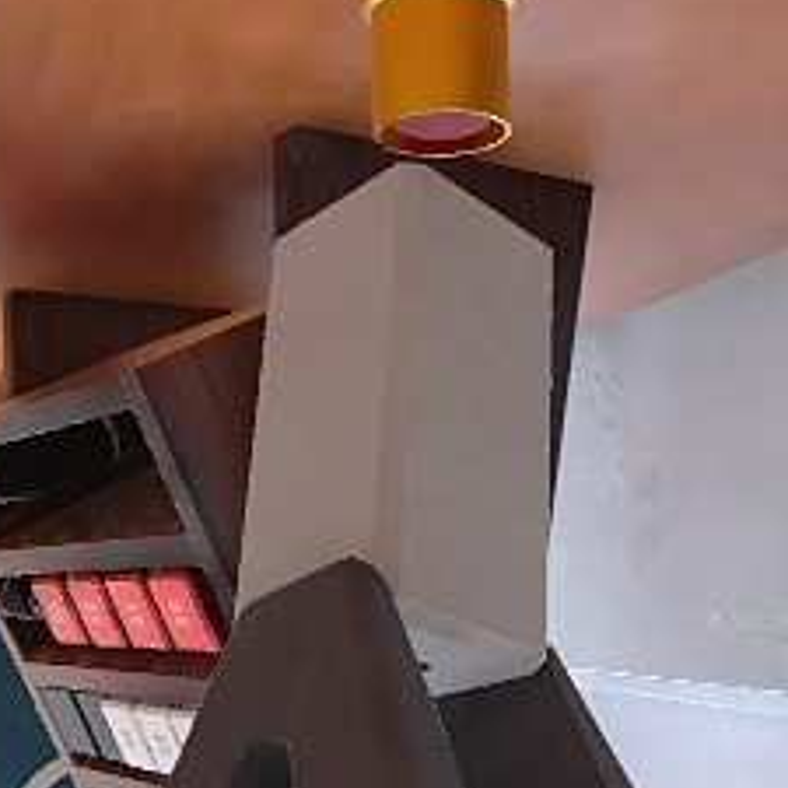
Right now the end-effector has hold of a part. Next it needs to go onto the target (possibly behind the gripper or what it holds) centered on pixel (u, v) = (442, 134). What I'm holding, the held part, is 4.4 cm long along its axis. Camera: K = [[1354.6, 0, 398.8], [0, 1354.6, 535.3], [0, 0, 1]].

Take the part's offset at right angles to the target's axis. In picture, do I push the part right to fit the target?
Yes

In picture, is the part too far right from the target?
No

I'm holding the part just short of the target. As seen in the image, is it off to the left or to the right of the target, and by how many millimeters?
To the left, 3 mm

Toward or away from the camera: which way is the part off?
Away from the camera

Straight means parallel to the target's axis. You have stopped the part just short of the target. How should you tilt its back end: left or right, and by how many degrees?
Right, 4°

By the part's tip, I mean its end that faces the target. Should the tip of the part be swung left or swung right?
It should be swung left.

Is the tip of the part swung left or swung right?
It's swung right.

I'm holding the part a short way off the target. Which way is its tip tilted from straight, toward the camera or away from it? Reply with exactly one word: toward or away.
away

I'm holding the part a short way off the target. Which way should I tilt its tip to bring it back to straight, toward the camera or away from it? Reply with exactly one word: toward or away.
toward

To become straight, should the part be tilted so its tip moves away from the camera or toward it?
It should be tilted so its tip moves toward the camera.
